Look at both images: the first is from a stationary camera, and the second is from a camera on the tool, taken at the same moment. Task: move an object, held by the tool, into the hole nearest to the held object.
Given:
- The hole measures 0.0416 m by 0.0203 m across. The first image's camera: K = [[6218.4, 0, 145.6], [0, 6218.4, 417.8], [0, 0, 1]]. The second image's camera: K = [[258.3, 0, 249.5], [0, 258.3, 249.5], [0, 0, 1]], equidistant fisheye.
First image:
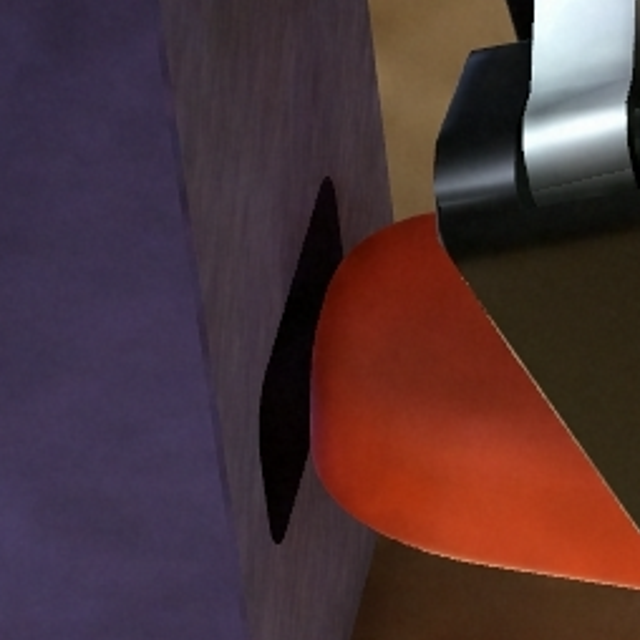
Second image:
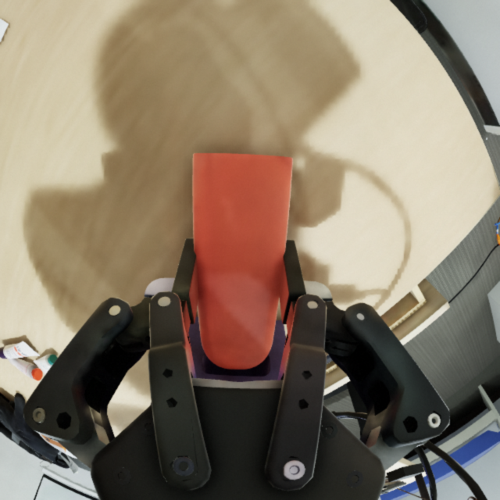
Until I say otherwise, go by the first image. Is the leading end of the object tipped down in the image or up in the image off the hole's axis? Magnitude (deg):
5° up
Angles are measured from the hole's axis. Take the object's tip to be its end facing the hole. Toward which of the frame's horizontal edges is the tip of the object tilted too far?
Toward the top edge
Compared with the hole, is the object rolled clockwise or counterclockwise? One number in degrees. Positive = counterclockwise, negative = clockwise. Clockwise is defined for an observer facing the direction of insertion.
2
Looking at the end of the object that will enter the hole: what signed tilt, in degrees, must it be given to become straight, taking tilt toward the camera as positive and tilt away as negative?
-5°
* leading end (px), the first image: (318, 359)
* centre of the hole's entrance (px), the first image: (303, 357)
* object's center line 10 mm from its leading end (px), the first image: (416, 372)
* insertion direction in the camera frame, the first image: [-0.97, -0.04, 0.23]
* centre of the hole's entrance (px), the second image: (236, 362)
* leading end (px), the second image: (236, 361)
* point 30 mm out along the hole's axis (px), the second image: (237, 327)
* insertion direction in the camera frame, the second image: [-0.05, 0.90, 0.43]
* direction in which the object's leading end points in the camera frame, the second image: [-0.05, 0.95, 0.32]
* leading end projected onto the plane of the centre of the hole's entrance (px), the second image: (236, 362)
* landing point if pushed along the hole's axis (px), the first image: (302, 358)
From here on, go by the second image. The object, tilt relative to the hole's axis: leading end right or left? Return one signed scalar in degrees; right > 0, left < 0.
0
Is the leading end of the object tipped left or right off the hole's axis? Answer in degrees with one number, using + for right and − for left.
0
